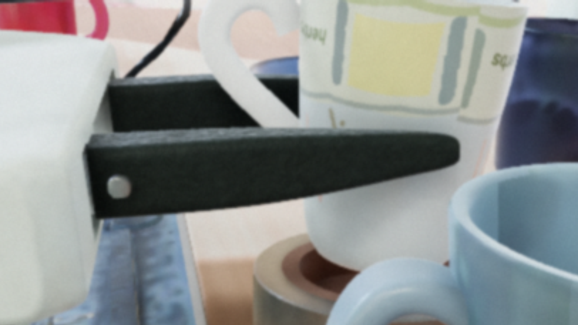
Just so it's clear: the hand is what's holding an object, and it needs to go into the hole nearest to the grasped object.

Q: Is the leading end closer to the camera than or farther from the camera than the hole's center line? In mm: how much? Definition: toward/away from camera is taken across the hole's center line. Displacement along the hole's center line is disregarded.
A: 0 mm
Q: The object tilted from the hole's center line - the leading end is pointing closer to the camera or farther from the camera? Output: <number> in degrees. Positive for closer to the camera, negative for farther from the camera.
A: 1
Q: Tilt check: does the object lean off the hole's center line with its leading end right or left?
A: left
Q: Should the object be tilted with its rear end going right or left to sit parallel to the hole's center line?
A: left
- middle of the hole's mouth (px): x=379, y=267
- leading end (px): x=379, y=252
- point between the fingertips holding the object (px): x=425, y=119
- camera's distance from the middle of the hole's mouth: 30.8 cm
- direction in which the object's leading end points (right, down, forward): [-0.14, 0.91, 0.39]
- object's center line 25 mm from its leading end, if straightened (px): x=383, y=183
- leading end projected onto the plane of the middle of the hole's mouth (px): x=378, y=267
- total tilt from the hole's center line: 4 degrees
